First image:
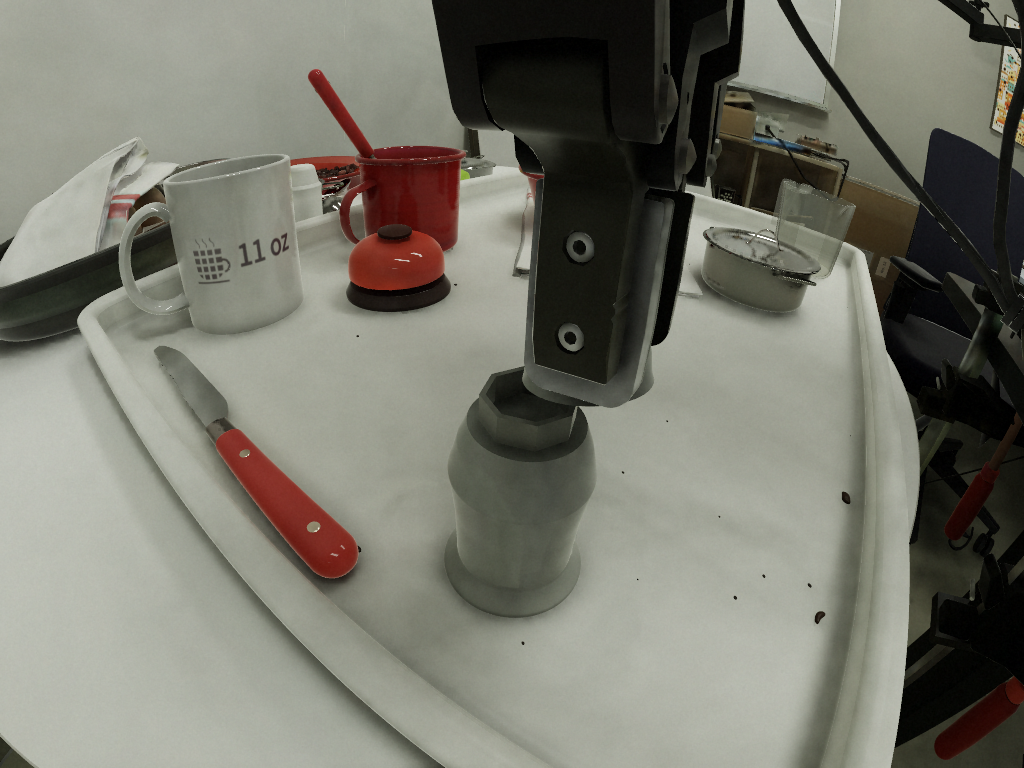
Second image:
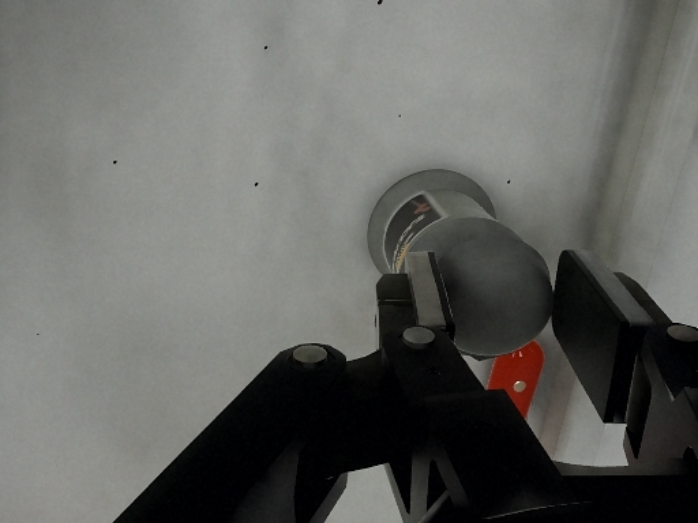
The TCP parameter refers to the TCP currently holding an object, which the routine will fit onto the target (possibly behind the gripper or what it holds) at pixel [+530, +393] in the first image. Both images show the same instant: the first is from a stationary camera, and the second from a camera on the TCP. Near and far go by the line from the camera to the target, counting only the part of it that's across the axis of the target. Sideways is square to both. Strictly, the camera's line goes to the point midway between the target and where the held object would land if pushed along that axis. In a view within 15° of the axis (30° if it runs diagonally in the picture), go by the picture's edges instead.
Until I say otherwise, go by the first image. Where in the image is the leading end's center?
(588, 376)
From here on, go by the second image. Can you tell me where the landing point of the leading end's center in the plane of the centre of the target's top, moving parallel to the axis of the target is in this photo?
(479, 277)
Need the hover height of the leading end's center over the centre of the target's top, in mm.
7
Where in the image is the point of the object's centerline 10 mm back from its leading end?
(495, 314)
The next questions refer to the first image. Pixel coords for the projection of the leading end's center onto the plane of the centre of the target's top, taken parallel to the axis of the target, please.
(583, 401)
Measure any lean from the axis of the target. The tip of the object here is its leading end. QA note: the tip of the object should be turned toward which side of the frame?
Left
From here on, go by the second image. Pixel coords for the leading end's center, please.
(487, 289)
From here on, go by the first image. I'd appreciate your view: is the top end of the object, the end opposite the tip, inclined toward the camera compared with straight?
No
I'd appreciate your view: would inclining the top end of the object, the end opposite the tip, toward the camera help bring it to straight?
Yes
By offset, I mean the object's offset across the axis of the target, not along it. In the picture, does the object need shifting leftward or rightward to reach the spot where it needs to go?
It needs shifting leftward.
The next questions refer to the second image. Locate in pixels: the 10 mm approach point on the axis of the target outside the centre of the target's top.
(502, 338)
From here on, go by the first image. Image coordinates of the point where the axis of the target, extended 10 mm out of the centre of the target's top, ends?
(533, 357)
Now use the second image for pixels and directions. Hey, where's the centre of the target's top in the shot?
(490, 320)
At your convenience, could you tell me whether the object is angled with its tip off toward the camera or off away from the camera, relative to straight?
Toward
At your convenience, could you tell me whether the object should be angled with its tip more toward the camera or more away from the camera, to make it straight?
Away
